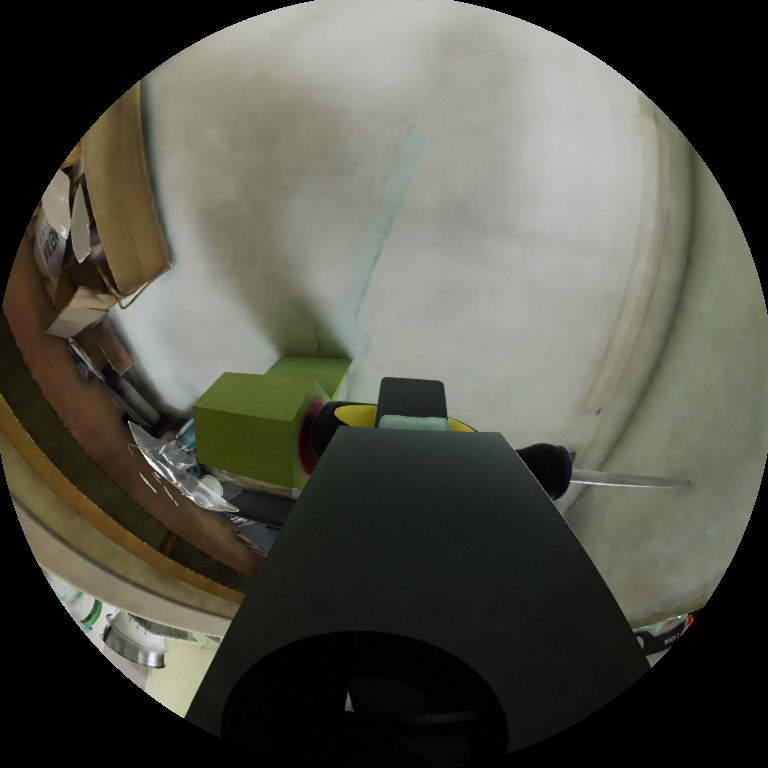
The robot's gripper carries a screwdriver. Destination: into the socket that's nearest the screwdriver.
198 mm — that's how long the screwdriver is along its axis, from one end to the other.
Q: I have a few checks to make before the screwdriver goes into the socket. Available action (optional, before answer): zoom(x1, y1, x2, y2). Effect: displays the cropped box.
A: zoom(210, 360, 370, 520)
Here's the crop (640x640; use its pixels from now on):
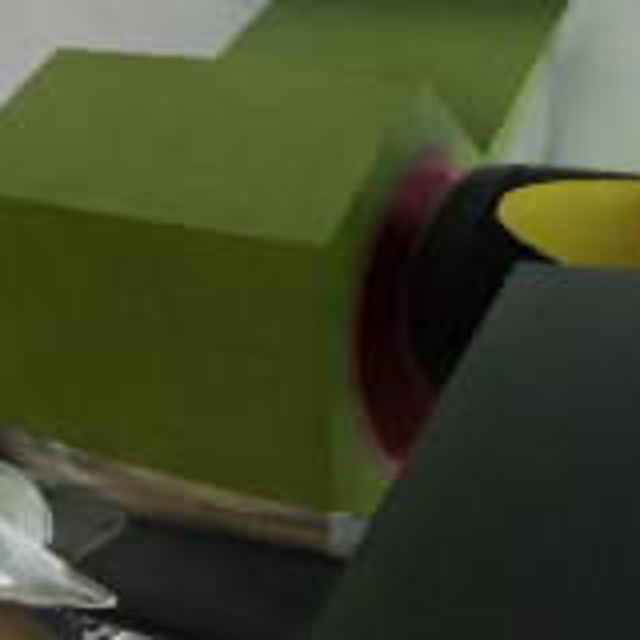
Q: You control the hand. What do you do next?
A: Tilt the screwdriver's tail end 7° toward the top of the picture, pivoting on its leading end. Shift the screwdriver 4 mm toward the bottom of the picture and 4 mm further from the camera. Then push it straight in.
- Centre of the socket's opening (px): (421, 316)
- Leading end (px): (428, 274)
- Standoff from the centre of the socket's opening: 2 mm
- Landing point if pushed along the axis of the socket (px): (413, 272)
